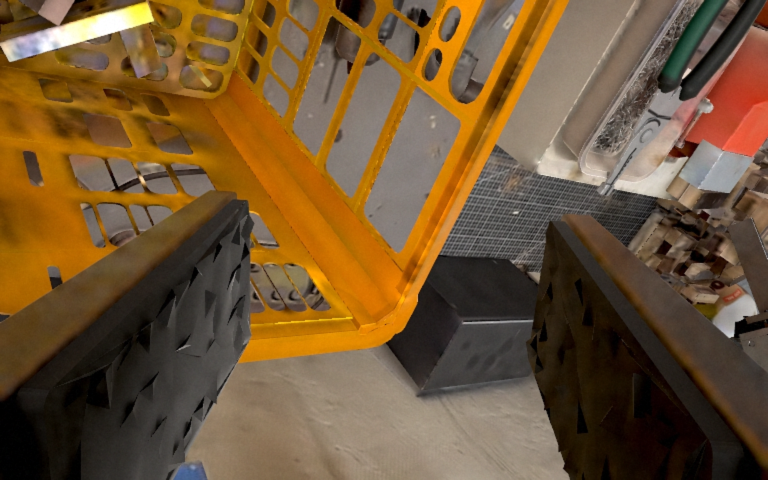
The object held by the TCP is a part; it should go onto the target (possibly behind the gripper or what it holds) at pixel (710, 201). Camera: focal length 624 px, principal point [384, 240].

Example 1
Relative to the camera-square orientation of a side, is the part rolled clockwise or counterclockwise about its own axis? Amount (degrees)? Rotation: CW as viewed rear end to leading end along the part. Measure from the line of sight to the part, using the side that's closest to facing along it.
Counterclockwise, 9°
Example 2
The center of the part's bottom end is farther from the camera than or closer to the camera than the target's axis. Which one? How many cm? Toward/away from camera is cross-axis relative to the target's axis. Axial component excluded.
Unclear from this view: somewhere between 0.80 cm closer and 0.40 cm farther. I'd look again from closer, or from another side.
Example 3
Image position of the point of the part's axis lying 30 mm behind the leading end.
[763, 238]
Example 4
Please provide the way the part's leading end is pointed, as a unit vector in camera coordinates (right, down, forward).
[-0.51, -0.58, 0.63]
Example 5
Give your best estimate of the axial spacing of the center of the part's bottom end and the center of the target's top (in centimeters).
3.50 cm
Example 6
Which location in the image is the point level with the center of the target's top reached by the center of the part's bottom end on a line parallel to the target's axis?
[709, 202]
